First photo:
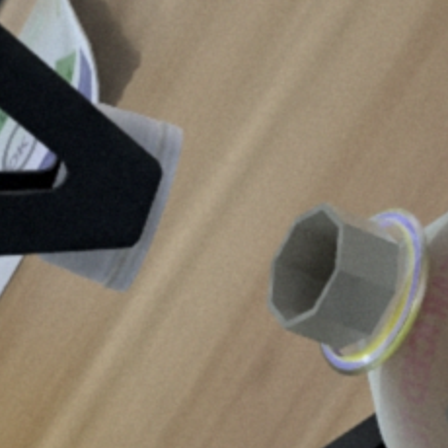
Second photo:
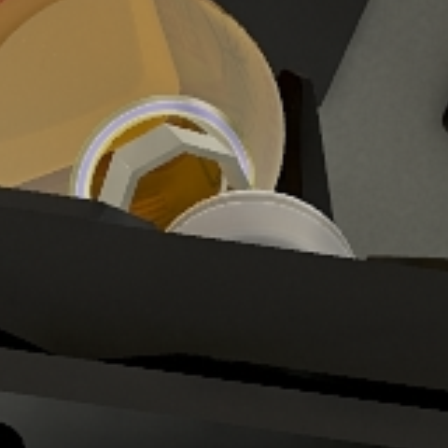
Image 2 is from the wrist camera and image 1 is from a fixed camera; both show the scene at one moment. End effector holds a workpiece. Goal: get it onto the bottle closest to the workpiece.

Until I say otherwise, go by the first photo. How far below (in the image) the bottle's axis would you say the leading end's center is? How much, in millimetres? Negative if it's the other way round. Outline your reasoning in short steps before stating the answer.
Leading end at (151, 210), bottle at (304, 265)
Gap along the axis ≈ 32.2 mm
Pushed straight on, it lands at (303, 269)
Its miss has a component of 4.1 px toward the bottom of the picture
Scale that way ≈ 5.59 px/mm
Offset = 4.1 / 5.59 = 0.7 mm
=> 0.7
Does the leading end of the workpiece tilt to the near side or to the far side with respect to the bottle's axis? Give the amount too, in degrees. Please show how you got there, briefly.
If it were straight, the workpiece would be seen about 65° from end-on
It's seen about 83° from end-on
Its back end leans 83 - 65 = 18° to the far side, so its leading end points to the near side
=> near side, 18 degrees
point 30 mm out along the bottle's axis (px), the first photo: (163, 210)
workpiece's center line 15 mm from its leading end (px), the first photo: (68, 180)
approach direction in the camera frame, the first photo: [0.81, 0.31, 0.50]
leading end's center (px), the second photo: (252, 293)
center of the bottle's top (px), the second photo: (187, 215)
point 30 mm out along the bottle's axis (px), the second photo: (245, 282)
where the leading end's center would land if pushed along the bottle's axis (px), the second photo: (189, 220)
